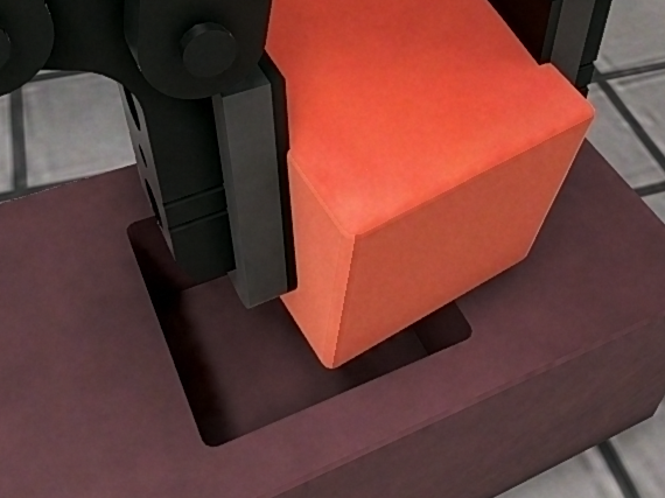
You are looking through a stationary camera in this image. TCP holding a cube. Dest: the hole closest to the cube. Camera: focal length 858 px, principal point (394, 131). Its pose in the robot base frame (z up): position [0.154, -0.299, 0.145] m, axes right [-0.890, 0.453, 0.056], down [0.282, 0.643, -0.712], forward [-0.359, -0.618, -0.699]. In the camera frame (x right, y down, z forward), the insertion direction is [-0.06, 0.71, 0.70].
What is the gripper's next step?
Tilt the cube's rear end 4 degrees left and 7 degrees to the far side, pivoting on its lower end. Twist it 8 degrees clockwise, as seen from its rear end. Shift the cube 10.7 mm left and 7.8 mm to the near side. Then push it straight in.

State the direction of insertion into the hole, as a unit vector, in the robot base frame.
[0.00, 0.00, -1.00]

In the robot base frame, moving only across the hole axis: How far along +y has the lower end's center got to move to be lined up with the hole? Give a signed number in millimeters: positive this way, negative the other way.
2.7

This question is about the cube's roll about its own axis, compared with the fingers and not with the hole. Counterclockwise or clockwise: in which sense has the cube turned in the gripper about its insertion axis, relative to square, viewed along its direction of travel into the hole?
Counterclockwise

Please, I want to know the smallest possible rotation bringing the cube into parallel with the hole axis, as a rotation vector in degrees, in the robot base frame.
[8, 0, 0]
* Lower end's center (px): (366, 220)
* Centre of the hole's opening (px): (292, 278)
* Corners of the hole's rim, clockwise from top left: (123, 225), (356, 150), (476, 335), (205, 451)
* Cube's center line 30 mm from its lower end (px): (390, 89)
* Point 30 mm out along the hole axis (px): (286, 131)
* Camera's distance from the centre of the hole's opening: 12.8 cm
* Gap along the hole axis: 3.7 mm
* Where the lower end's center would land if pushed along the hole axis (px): (365, 235)
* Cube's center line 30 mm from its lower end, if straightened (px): (374, 67)
